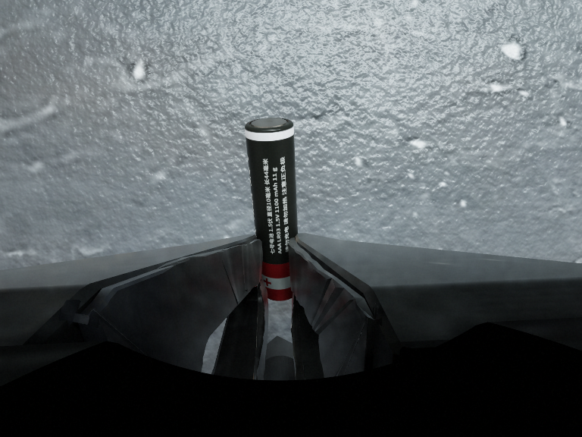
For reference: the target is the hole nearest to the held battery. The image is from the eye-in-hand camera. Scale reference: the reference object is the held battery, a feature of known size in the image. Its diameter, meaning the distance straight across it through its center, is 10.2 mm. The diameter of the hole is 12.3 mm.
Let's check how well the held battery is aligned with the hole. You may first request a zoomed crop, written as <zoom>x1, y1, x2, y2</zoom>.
<zoom>110, 110, 410, 410</zoom>
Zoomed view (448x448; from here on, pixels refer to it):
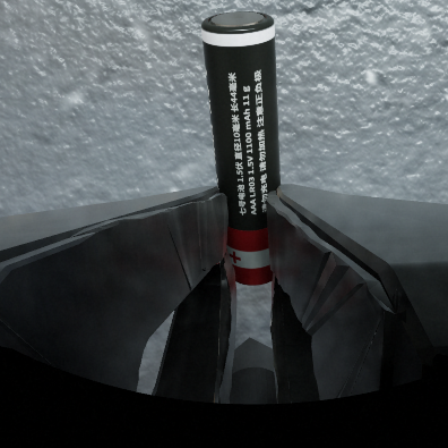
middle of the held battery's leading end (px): (255, 273)
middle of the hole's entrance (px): (252, 389)
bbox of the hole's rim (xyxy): [221, 367, 283, 413]
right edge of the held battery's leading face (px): (283, 270)
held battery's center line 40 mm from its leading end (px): (239, 50)
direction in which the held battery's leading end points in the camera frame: [0.04, 0.88, 0.47]
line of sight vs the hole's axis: 47 degrees
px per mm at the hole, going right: 5.1
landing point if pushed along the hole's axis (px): (262, 395)

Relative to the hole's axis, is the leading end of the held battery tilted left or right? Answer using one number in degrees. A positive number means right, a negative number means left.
1

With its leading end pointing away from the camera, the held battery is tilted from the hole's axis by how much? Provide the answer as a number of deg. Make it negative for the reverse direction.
7

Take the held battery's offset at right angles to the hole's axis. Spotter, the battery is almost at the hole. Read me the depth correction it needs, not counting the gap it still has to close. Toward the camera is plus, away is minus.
-2.0 mm
